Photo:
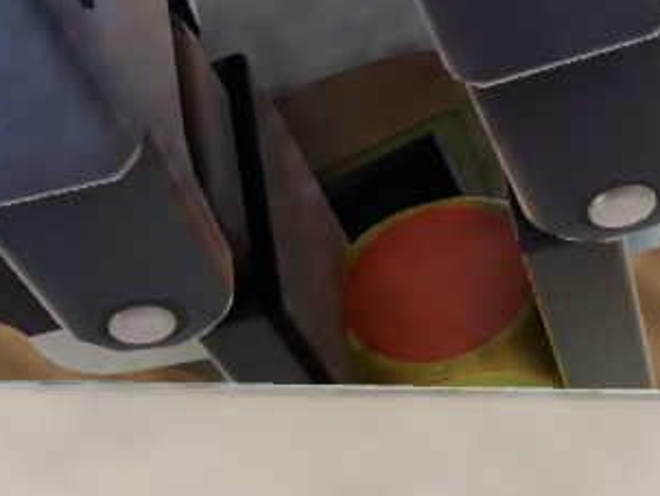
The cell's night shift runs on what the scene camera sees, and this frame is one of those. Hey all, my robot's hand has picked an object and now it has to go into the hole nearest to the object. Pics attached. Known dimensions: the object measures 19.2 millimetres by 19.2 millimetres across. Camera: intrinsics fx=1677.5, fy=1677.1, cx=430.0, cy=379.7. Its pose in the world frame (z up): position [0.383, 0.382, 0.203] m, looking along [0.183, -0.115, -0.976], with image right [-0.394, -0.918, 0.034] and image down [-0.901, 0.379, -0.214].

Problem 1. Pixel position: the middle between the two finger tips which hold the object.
(468, 351)
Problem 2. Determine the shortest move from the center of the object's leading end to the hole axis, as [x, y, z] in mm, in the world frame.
[-0.6, 5.4, -2.5]
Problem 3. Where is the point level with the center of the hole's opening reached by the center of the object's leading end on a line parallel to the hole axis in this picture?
(415, 195)
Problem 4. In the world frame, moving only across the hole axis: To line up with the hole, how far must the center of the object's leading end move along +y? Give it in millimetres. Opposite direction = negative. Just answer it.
5.4
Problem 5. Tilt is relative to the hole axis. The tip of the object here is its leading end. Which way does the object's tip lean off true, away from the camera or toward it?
Away
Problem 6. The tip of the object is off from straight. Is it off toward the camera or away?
away
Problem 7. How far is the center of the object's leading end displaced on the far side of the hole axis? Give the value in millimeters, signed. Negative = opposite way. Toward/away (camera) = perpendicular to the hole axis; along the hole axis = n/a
-1.8
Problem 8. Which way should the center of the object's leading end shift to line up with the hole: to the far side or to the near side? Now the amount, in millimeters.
Far side, 1.8 mm
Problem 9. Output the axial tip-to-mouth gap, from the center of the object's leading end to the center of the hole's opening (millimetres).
8.5 mm
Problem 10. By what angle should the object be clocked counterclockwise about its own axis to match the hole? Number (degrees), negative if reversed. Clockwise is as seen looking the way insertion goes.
1
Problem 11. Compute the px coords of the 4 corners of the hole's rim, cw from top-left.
(233, 227), (440, 127), (482, 234), (298, 322)
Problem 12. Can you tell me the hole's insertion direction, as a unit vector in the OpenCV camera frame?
[-0.38, -0.82, 0.44]
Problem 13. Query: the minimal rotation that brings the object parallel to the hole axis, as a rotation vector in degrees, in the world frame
[4, -10, 14]
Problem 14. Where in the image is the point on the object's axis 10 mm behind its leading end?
(464, 351)
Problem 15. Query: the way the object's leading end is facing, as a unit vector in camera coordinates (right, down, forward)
[-0.12, -0.79, 0.60]
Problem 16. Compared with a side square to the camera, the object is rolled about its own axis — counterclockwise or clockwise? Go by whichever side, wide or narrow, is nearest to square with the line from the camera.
Counterclockwise
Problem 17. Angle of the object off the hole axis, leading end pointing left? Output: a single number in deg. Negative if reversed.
-13
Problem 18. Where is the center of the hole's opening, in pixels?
(364, 231)
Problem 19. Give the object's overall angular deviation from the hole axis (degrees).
18 degrees
